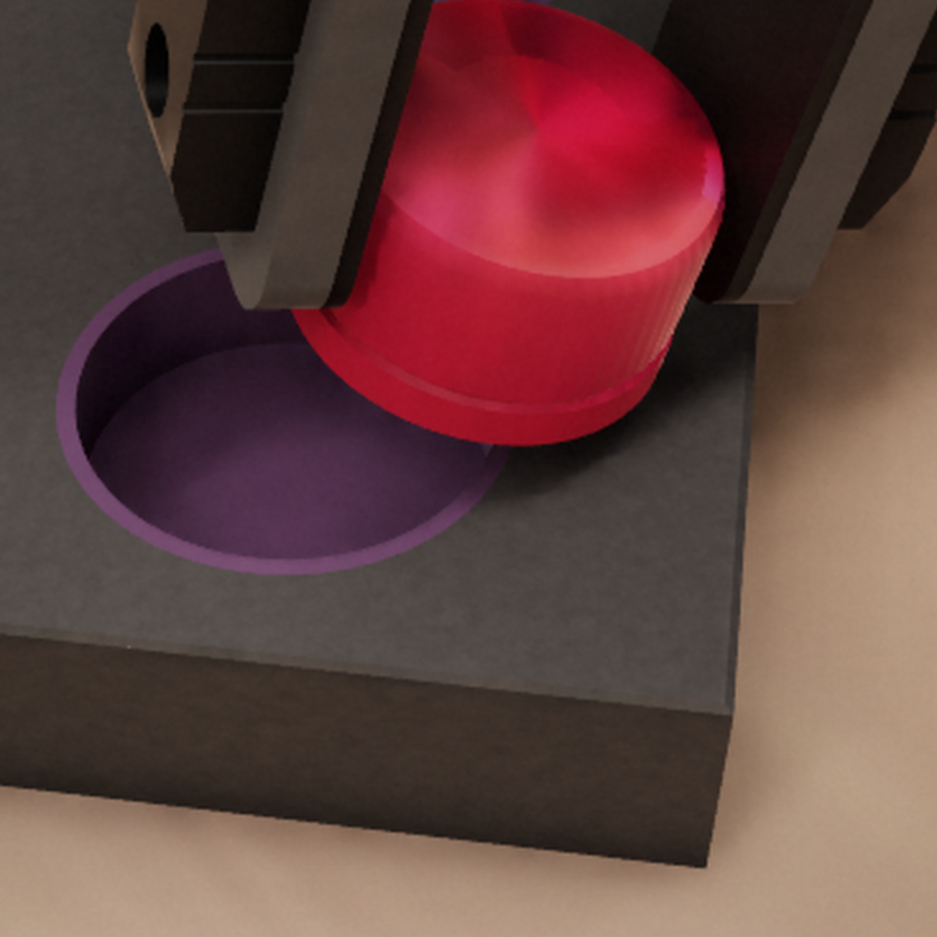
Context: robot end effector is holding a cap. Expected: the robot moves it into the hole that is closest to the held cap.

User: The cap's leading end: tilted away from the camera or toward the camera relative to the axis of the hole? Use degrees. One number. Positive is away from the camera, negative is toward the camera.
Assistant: 2
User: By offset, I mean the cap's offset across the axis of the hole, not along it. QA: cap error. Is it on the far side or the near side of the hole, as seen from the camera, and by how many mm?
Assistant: Far side, 3.1 mm
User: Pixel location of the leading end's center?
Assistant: (476, 293)
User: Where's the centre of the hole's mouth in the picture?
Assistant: (286, 398)
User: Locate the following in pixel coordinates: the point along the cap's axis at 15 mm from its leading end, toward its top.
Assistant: (531, 151)
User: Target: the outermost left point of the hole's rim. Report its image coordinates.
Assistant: (72, 392)
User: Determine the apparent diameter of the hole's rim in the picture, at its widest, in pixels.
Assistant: 423 px
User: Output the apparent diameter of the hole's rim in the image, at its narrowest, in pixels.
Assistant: 304 px
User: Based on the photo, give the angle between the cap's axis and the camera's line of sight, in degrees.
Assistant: 47°
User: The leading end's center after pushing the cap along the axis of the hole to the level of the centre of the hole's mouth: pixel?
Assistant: (470, 375)
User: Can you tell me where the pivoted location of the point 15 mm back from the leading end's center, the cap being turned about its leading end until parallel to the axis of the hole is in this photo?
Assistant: (486, 141)
